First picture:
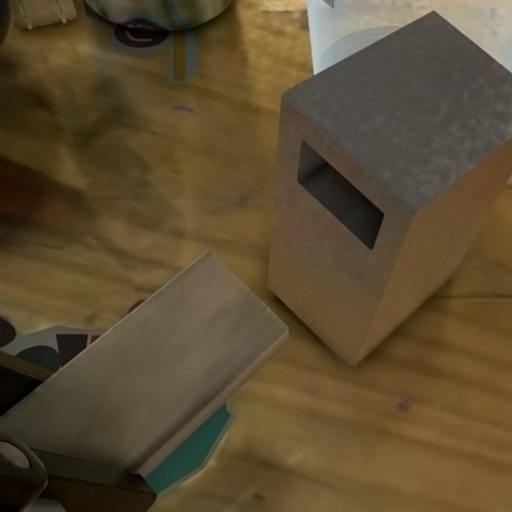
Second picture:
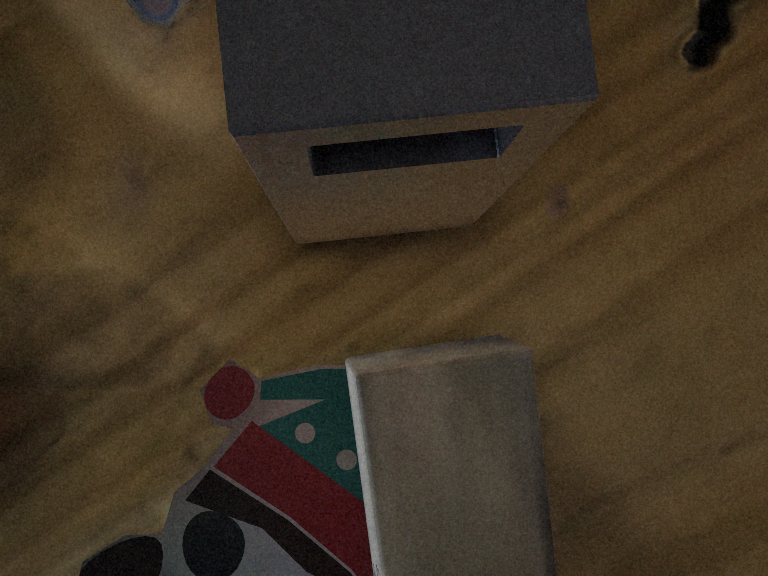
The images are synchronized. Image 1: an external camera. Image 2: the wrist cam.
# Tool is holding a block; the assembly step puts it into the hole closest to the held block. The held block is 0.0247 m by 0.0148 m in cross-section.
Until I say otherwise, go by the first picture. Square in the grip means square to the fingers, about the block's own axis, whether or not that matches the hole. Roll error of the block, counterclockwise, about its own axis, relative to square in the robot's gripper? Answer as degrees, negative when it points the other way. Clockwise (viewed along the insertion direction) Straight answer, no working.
-16
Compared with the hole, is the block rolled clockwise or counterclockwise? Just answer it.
clockwise
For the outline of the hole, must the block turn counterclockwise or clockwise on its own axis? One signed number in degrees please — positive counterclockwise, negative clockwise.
6
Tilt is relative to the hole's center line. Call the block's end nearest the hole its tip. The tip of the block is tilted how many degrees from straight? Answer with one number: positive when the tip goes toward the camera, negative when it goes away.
+8°
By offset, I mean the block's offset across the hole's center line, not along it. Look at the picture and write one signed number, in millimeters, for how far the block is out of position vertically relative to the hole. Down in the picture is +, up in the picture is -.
+6.8 mm
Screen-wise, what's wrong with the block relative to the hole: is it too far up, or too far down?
It's too far down on the screen.
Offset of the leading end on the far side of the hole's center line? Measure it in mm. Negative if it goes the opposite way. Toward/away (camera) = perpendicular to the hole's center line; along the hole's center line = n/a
13.2
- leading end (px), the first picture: [251, 297]
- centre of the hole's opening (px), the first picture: [338, 196]
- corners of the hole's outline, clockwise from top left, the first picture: [301, 138], [384, 214], [372, 251], [296, 181]
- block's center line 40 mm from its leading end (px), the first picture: [94, 433]
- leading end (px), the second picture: [434, 352]
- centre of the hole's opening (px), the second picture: [411, 152]
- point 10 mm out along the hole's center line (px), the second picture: [420, 230]
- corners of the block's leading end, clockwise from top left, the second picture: [344, 357], [500, 333], [533, 347], [355, 375]
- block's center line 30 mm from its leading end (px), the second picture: [458, 552]
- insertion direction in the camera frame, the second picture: [-0.11, -0.99, 0.07]
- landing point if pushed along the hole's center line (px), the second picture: [413, 176]
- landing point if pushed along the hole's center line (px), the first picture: [334, 234]
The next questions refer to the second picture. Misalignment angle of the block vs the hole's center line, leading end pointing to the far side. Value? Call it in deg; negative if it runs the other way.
-9
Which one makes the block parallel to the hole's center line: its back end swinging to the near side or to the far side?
near side
